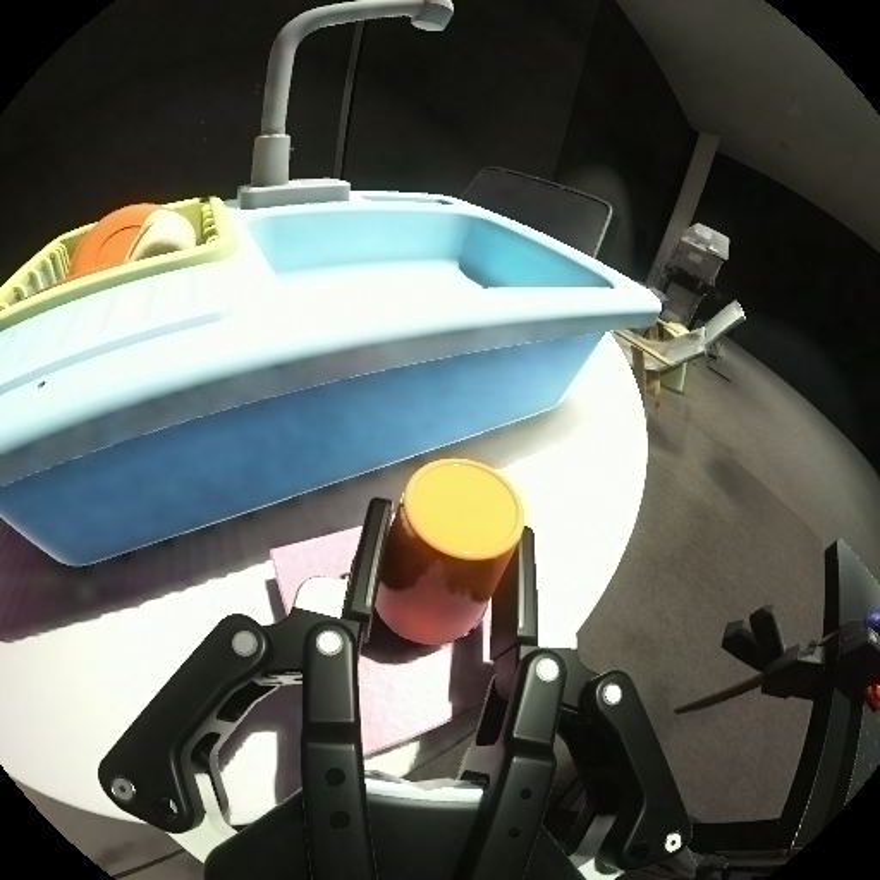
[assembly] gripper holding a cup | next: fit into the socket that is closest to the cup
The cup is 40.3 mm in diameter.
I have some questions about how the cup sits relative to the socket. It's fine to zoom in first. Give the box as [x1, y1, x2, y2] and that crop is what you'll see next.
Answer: [330, 460, 570, 700]
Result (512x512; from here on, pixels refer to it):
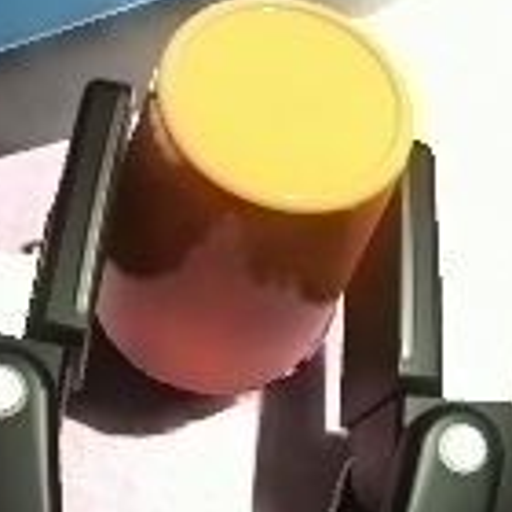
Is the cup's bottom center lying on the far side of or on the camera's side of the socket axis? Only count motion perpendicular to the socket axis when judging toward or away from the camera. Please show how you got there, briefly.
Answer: Bottom at [211, 279], socket at [213, 269]
Gap along the axis ≈ 1.3 mm
Pushed straight in, it lands at [210, 282]
Its miss has a component of 12.7 px towards the camera
Scale that way ≈ 5.33 px/mm
Offset = 12.7 / 5.33 = 2.4 mm
Answer: camera's side
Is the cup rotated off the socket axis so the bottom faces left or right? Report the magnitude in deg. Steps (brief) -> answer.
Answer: Bottom at [211, 279]
50 mm back along its center line: [284, 106]
If it were straight, that would be at [276, 111]
The difference has a component of 6.1 px right
At about 8.62 px/mm, that's 6.1 / 8.62 = 0.7 mm
Its rear end leans asin(0.7 / 50) = 1° that way, so its bottom points left
Answer: left, 1°
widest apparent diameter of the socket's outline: 260 px
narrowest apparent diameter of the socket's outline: 232 px
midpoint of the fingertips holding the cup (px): [250, 142]
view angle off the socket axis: 25°
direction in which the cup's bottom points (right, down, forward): [-0.19, 0.72, 0.67]
